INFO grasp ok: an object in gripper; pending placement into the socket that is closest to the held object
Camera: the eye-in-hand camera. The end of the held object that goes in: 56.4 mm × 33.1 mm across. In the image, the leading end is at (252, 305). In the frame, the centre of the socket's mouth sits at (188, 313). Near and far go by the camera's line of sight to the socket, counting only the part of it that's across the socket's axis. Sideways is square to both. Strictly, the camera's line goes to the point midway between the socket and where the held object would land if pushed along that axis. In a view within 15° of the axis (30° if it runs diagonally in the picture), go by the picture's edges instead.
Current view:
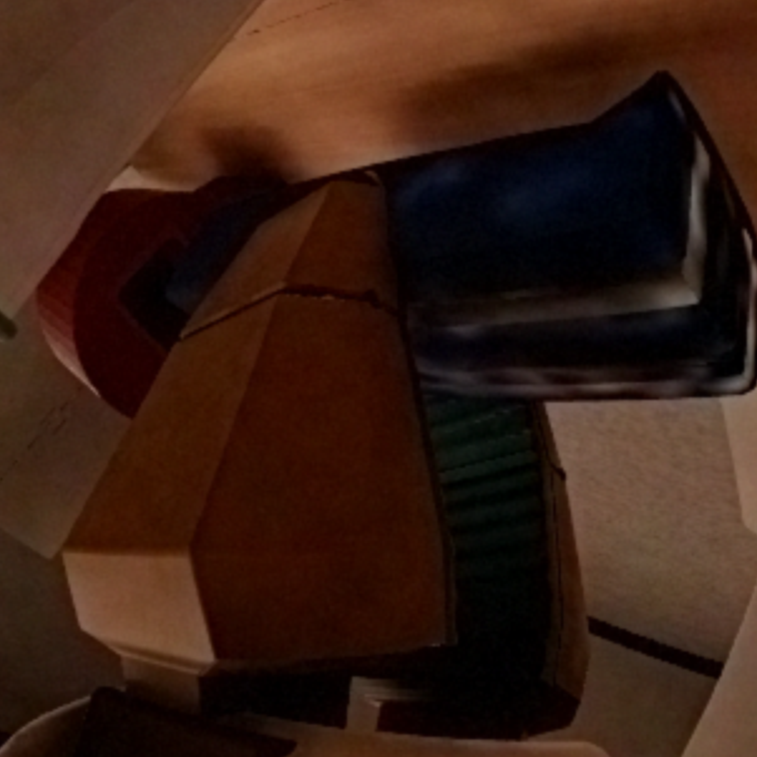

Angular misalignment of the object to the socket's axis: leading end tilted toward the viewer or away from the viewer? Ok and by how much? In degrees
Away, 6 degrees
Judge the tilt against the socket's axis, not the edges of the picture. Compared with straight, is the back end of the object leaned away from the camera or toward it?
Toward the camera
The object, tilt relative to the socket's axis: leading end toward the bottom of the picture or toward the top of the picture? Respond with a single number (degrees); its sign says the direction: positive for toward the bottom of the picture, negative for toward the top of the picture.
12
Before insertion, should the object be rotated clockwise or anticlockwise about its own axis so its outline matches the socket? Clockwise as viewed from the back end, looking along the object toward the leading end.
Clockwise
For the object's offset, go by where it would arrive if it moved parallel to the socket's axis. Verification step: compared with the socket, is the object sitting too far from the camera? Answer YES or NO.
NO
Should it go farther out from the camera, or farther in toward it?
Farther out from the camera, 19.7 mm.
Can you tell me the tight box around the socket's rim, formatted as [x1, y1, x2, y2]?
[113, 233, 254, 388]
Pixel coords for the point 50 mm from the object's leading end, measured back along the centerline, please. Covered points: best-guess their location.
(360, 294)
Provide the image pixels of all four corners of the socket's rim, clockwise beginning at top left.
(173, 233), (254, 327), (204, 388), (113, 297)
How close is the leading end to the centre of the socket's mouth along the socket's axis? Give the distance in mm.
68.4 mm
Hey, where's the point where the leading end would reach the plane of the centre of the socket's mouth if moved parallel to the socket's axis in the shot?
(157, 273)
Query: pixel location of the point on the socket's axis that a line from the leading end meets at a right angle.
(288, 353)
